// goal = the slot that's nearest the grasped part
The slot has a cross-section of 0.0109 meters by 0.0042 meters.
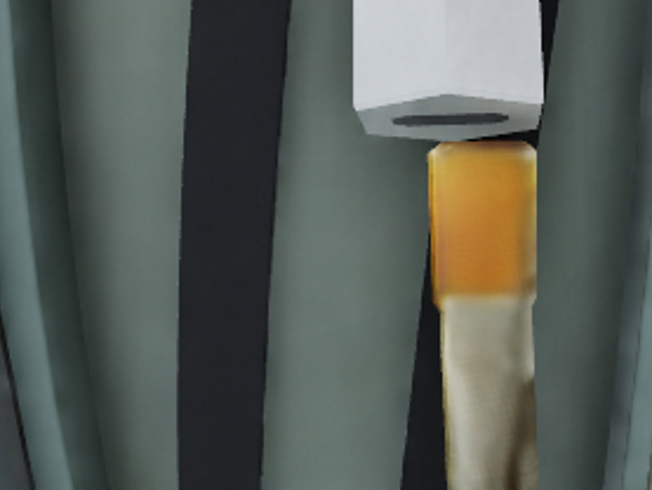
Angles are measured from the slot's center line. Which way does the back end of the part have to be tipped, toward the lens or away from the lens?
Toward the lens
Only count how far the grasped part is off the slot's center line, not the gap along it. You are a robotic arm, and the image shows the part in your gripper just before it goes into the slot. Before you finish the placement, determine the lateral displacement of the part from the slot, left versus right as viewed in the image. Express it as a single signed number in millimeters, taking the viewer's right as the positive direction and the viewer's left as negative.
+2.9 mm
